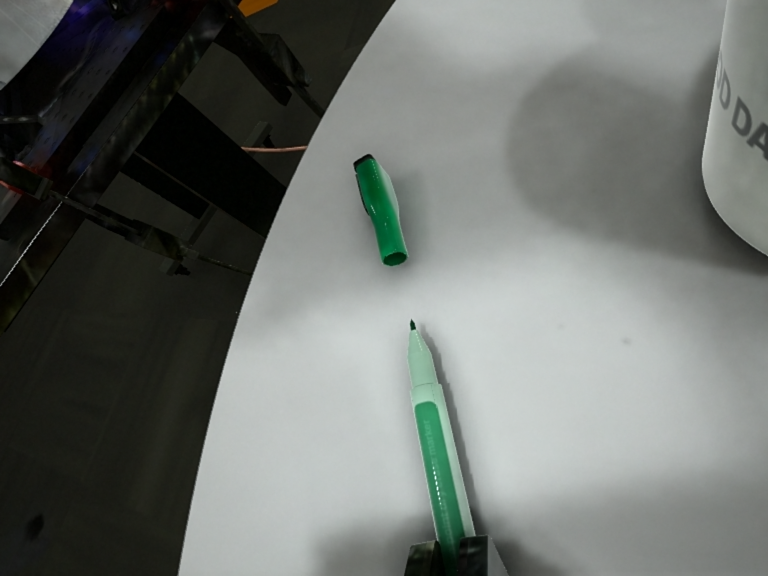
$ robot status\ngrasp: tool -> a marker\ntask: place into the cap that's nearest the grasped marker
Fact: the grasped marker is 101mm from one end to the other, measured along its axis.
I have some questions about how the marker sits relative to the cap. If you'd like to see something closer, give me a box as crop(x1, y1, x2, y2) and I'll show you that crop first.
crop(300, 200, 500, 400)
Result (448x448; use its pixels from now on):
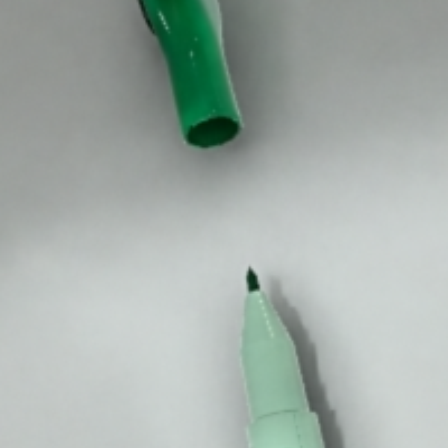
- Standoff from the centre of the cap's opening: 0.0249 m
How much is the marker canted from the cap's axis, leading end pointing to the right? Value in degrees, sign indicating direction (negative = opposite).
+3
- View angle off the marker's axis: 66°
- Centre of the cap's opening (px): x=212, y=132
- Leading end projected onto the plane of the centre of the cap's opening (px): x=214, y=134
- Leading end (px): x=249, y=265
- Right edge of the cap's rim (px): x=238, y=125
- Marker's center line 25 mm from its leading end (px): x=281, y=422
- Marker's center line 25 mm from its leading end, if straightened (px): x=290, y=421
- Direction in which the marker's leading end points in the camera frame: [-0.15, -0.86, 0.49]
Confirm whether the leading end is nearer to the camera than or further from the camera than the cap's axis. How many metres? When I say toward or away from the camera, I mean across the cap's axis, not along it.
Further, 0.0007 m
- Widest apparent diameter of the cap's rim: 53 px
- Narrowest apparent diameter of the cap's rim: 27 px
